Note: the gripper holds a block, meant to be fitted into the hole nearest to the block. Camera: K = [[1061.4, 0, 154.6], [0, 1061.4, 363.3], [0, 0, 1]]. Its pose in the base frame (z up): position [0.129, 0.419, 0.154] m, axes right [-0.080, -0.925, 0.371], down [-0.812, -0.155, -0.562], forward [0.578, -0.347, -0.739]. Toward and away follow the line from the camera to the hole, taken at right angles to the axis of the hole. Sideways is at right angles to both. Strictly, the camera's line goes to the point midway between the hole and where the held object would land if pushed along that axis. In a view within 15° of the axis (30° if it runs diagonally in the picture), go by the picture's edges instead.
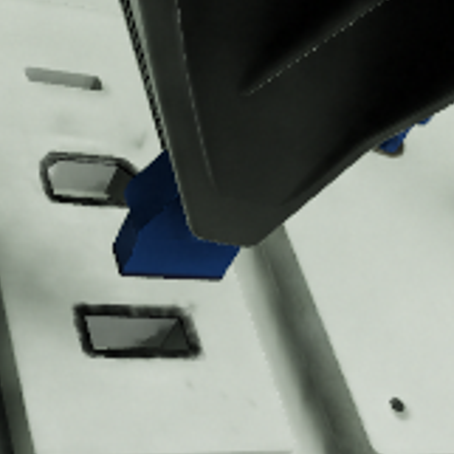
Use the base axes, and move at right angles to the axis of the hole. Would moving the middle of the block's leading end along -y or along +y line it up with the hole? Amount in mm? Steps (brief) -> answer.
Move right ≈ 1.9 mm, along [-0.47, -0.88, 0.00]
Move to the far side ≈ 1.5 mm, along [0.88, -0.47, 0.00]
y: 1.9 × -0.88 + 1.5 × -0.47 = -2.4 mm
Answer: 2.4 mm -y

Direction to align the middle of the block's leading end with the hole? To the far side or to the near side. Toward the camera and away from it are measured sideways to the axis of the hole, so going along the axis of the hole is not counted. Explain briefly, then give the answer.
Leading end at x=166, y=264, hole at x=138, y=331
Gap along the axis ≈ 19.0 mm
Pushed straight in, it lands at x=126, y=331
Its miss has a component of 6.2 px to the near side
Scale that way ≈ 4.09 px/mm
Offset = 6.2 / 4.09 = 1.5 mm
Answer: Far side

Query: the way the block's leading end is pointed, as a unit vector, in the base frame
[-0.01, -0.03, -1.00]

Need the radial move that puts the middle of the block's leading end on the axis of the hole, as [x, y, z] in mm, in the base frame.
[0.4, -2.4, 0.0]

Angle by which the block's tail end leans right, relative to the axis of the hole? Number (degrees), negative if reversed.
-2

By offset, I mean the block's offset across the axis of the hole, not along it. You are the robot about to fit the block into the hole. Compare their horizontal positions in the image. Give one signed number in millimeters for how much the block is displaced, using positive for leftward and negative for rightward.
+1.9 mm

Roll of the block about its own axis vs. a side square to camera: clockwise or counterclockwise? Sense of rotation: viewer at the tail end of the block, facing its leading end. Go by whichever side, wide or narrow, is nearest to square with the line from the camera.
Counterclockwise
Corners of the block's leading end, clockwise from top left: x=111, y=246, x=211, y=252, x=221, y=281, x=119, y=276
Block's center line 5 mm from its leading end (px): x=177, y=244
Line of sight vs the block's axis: 47°
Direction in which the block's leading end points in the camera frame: [-0.34, 0.57, 0.74]
